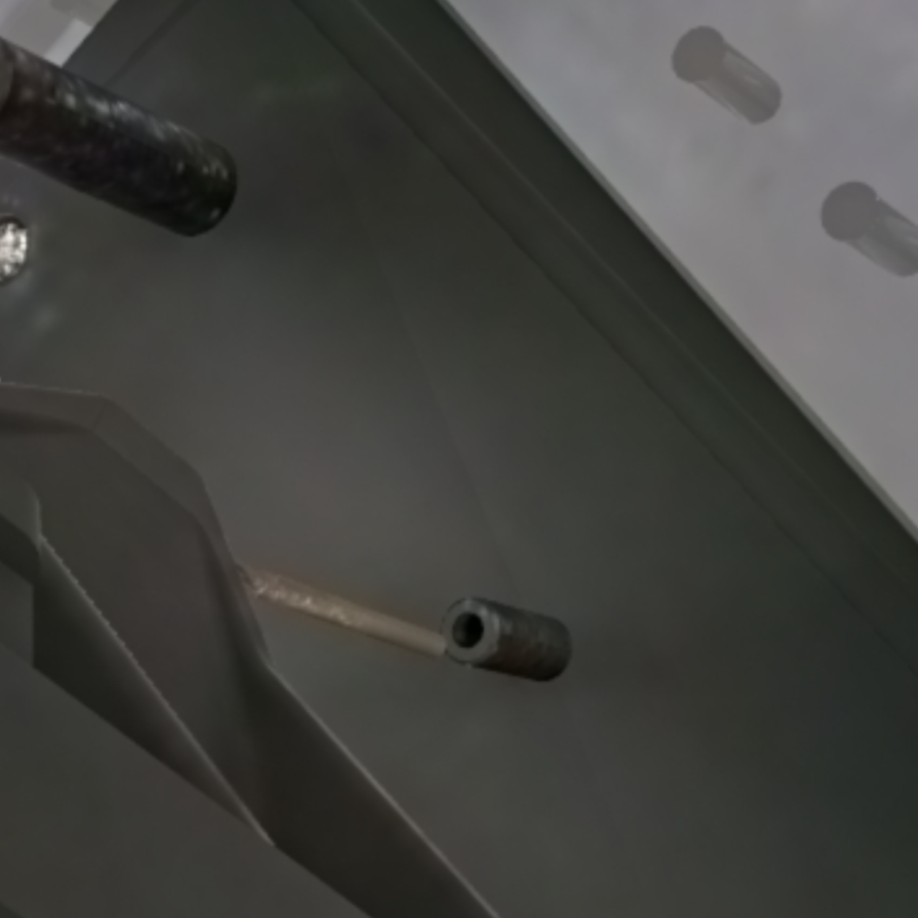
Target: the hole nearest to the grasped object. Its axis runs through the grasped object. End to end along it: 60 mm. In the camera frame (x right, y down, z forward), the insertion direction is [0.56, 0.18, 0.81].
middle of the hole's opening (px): [467, 630]
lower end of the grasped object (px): [436, 646]
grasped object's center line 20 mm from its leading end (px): [321, 605]
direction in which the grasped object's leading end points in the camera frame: [0.52, 0.24, 0.82]
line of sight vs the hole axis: 32°
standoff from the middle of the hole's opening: 5.4 mm
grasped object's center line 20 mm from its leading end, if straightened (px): [312, 617]
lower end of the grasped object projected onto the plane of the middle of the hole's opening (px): [466, 653]
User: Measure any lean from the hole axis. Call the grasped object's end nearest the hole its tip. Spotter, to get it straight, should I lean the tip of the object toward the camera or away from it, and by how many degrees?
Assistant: Toward the camera, 2°
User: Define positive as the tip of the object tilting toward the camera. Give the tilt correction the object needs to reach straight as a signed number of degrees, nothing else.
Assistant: 2
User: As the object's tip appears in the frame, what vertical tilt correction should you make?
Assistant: Tip tilted up
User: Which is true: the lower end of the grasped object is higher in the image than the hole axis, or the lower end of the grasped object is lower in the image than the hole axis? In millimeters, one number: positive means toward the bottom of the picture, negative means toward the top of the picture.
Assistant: 2.1
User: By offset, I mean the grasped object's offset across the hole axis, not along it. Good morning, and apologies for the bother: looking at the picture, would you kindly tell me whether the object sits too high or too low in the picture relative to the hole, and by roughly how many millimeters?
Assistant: Too low, by 2.1 mm
